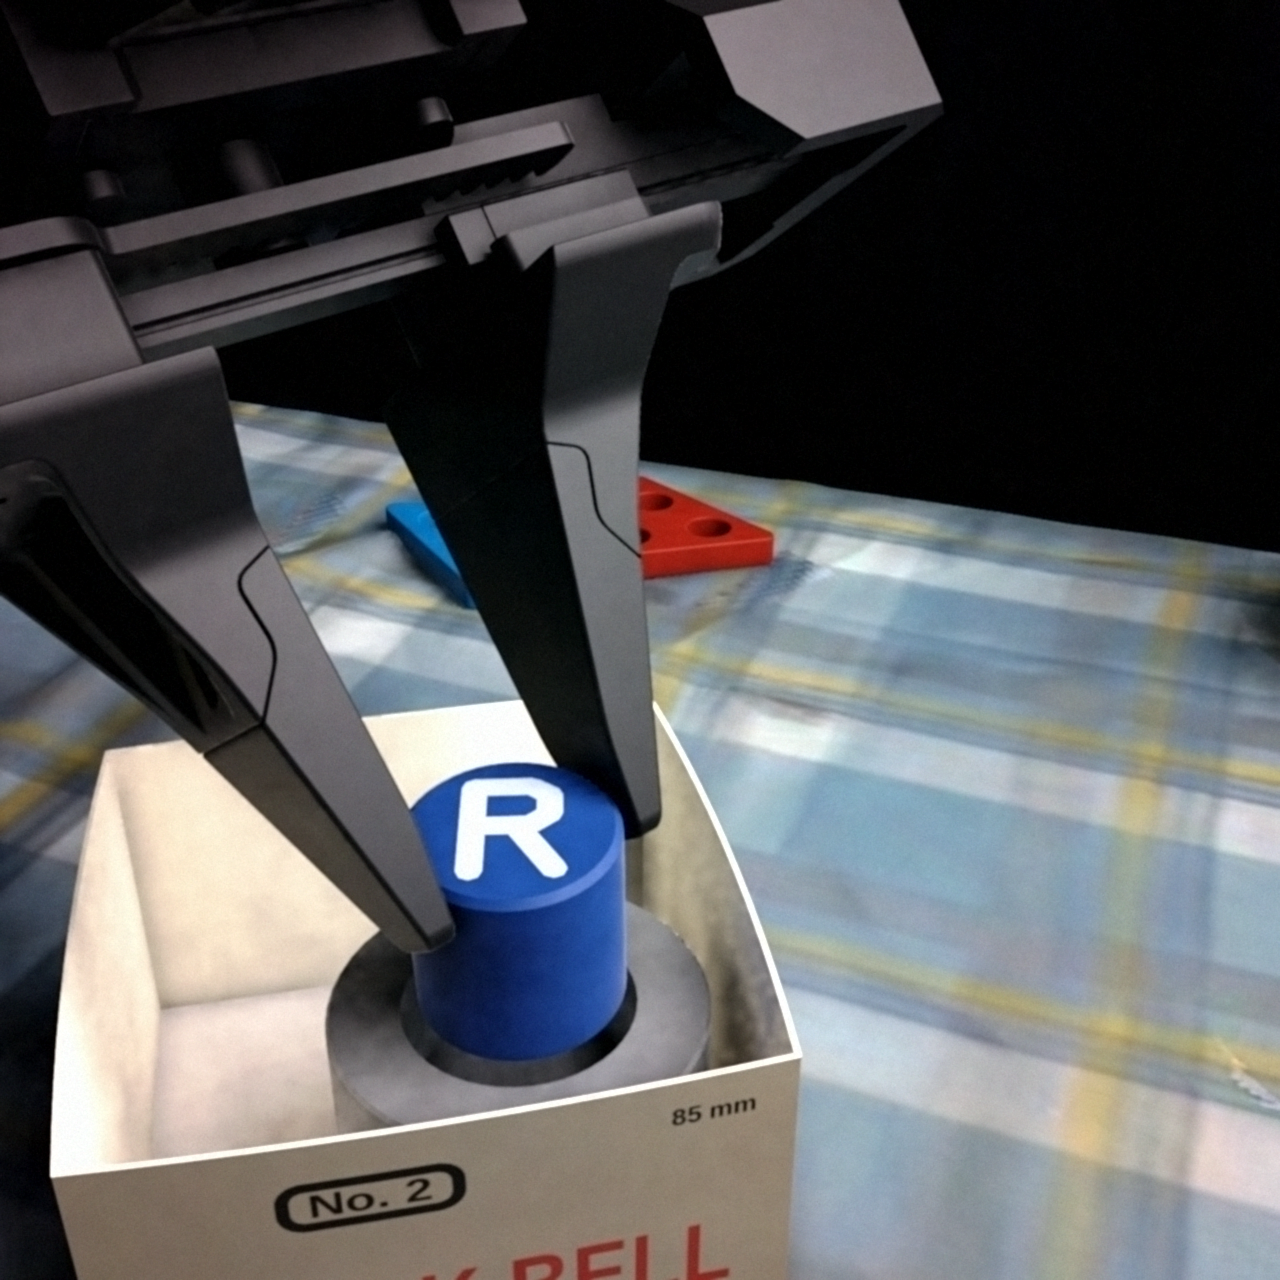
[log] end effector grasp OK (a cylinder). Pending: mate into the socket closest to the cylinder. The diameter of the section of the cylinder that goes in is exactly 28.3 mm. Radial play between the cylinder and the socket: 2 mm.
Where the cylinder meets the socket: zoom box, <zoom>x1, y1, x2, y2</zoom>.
<zoom>270, 760, 680, 1170</zoom>
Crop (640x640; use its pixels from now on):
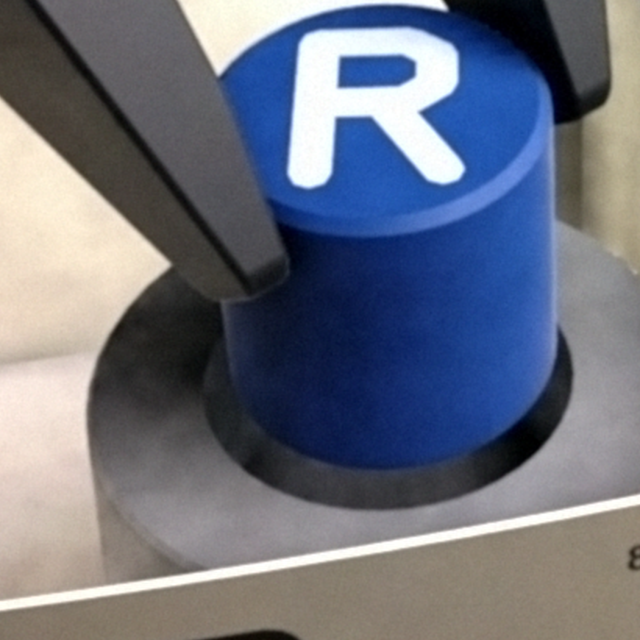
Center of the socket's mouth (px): x=389, y=375
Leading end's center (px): x=393, y=351
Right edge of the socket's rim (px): x=573, y=363
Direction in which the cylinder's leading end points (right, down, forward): [0.01, 0.82, 0.57]
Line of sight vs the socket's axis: 47°
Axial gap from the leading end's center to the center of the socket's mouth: 0.27 cm
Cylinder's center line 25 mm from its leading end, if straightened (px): x=383, y=120
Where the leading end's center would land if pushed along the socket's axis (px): x=394, y=375

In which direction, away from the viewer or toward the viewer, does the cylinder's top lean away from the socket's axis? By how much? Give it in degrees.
Toward, 5°

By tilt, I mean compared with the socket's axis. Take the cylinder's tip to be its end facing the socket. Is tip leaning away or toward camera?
away

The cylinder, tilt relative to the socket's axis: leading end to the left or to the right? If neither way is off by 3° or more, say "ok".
ok

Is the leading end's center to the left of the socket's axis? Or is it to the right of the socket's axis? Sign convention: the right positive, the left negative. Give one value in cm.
0.05

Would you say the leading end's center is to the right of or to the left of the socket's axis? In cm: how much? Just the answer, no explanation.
Right, 0.05 cm
